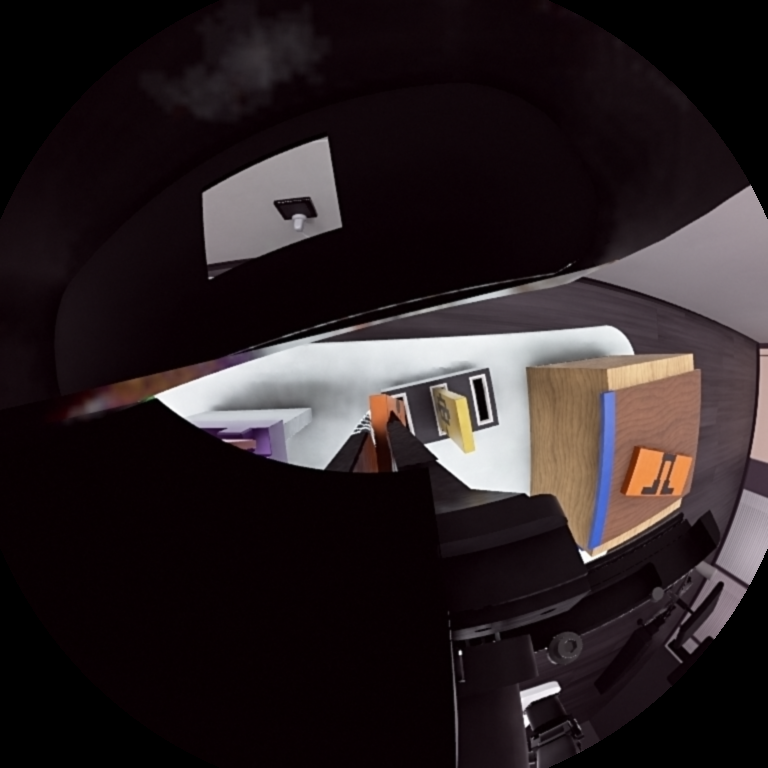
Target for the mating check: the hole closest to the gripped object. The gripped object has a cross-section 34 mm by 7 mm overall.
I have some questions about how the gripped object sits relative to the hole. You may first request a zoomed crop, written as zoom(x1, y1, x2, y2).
zoom(340, 360, 520, 540)
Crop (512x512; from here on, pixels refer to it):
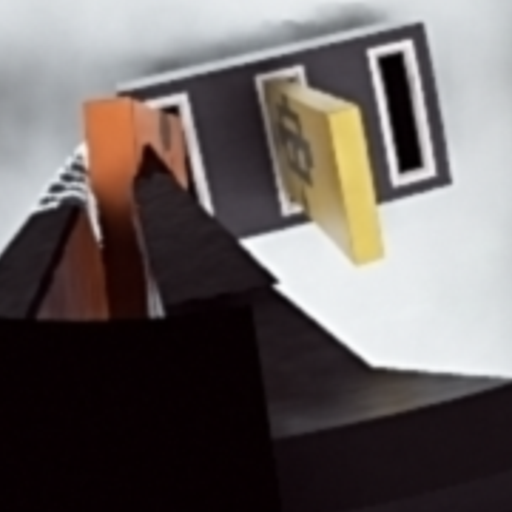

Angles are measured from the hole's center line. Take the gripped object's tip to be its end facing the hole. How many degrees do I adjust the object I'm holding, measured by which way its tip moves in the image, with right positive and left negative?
-8°

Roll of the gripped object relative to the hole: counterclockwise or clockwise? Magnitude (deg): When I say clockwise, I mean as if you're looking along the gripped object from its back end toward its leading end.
7 degrees clockwise

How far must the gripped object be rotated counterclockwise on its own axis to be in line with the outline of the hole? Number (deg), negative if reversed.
7

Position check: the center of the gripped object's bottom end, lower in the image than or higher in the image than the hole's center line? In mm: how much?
1 mm higher

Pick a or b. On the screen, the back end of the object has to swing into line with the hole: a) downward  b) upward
a

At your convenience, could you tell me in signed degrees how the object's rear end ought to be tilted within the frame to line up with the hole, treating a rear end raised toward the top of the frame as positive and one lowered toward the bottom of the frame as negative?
-9°

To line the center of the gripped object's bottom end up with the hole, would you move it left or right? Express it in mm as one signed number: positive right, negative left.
3

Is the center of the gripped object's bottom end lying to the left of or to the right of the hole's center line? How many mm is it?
3 mm left

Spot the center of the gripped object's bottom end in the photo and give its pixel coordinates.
[173, 186]

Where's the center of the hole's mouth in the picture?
[177, 168]

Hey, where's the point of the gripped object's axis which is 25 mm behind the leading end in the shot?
[163, 192]

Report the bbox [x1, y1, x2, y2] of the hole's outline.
[145, 99, 209, 235]

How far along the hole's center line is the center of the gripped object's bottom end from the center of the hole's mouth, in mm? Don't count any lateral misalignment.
Can't tell exactly when looking along the axis: roughly 21 to 45 mm. A side view would help.

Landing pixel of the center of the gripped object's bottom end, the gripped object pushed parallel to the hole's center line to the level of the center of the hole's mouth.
[166, 165]
